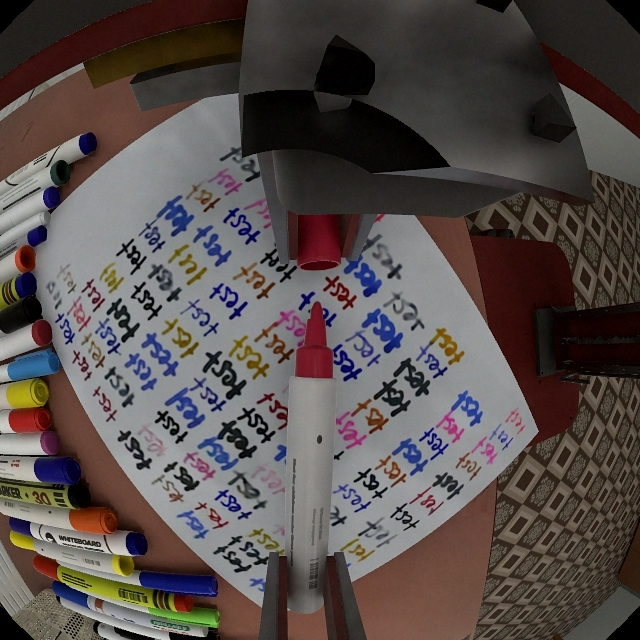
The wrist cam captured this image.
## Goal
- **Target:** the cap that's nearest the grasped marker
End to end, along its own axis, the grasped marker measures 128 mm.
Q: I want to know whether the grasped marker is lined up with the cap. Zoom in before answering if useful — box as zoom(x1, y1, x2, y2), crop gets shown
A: zoom(230, 200, 390, 360)
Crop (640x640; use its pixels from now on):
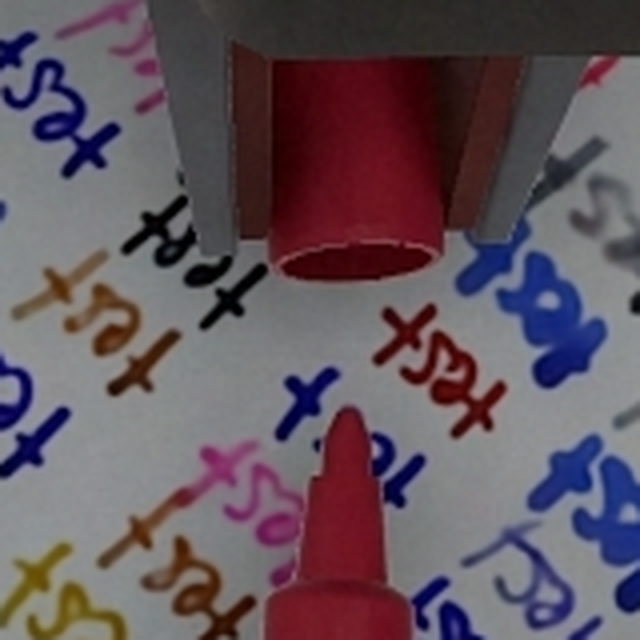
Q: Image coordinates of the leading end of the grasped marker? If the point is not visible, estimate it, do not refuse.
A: [349, 404]
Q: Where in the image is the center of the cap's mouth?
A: [356, 263]
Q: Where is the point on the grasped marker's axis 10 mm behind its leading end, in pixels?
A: [343, 516]
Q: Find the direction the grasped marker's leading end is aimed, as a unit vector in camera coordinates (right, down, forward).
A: [0.05, -0.99, 0.16]
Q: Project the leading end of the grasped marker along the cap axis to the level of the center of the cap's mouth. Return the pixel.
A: [338, 261]
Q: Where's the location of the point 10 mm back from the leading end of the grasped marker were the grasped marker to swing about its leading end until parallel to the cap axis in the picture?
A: [357, 517]
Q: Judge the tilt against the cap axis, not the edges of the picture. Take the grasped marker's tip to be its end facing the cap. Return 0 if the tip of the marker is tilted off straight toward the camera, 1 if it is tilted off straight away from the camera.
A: 1
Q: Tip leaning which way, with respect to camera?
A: Away from the camera.
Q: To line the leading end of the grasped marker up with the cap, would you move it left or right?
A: Right
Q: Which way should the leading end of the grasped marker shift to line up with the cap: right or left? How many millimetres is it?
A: 2 mm right
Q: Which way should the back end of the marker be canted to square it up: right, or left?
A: It should be canted right.
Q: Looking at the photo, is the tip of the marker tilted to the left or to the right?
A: To the right.
